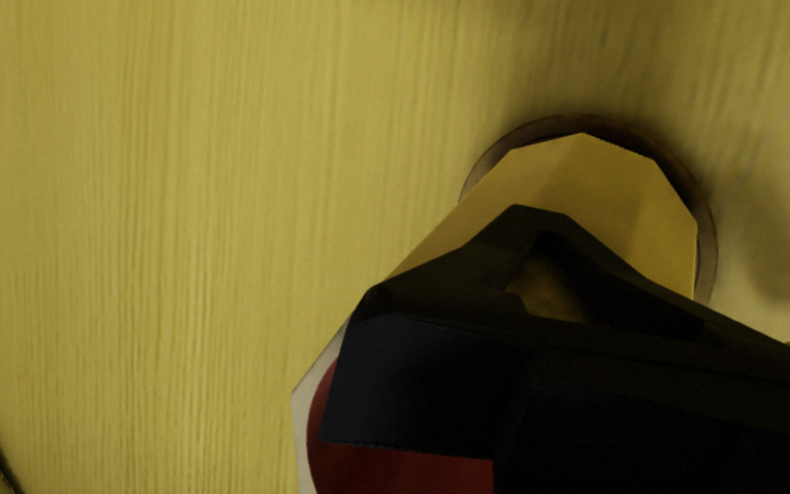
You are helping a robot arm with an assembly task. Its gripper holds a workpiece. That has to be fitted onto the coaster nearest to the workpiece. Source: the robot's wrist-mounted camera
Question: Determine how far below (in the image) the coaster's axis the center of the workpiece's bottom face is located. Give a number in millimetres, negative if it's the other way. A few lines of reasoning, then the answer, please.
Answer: Leading end at x=581, y=244, coaster at x=580, y=248
Gap along the axis ≈ 8.7 mm
Pushed straight on, it lands at x=588, y=234
Its miss has a component of 15.3 px toward the top of the picture
Scale that way ≈ 2.63 px/mm
Offset = 15.3 / 2.63 = 5.8 mm
Answer: -5.8

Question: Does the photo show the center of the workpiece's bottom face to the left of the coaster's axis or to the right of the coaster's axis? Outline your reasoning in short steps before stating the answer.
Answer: Leading end at x=581, y=244, coaster at x=580, y=248
Gap along the axis ≈ 8.7 mm
Pushed straight on, it lands at x=588, y=234
Its miss has a component of 8.1 px to the right
Scale that way ≈ 2.73 px/mm
Offset = 8.1 / 2.73 = 3.0 mm
Answer: Right

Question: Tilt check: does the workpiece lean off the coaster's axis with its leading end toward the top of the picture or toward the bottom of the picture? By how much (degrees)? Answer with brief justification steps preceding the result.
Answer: Leading end at x=581, y=244
50 mm back along its center line: x=544, y=326
If it were straight, that would be at x=533, y=320
The difference has a component of 5.1 px toward the bottom of the picture
At about 3.32 px/mm, that's 5.1 / 3.32 = 1.5 mm
Its rear end leans asin(1.5 / 50) = 2° that way, so its leading end points toward the top of the picture
Answer: Up, 2 degrees

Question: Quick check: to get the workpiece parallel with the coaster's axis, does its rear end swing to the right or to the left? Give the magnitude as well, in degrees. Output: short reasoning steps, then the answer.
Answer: Leading end at x=581, y=244
50 mm back along its center line: x=544, y=326
If it were straight, that would be at x=533, y=320
The difference has a component of 11.4 px to the right
At about 3.5 px/mm, that's 11.4 / 3.5 = 3.3 mm
Its rear end leans asin(3.3 / 50) = 4° that way, so its leading end points to the left
Answer: Left, 4 degrees
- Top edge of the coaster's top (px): x=578, y=116
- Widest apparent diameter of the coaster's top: 274 px
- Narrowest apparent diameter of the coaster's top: 243 px
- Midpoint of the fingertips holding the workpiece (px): x=489, y=358
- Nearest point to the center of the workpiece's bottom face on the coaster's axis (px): x=573, y=259
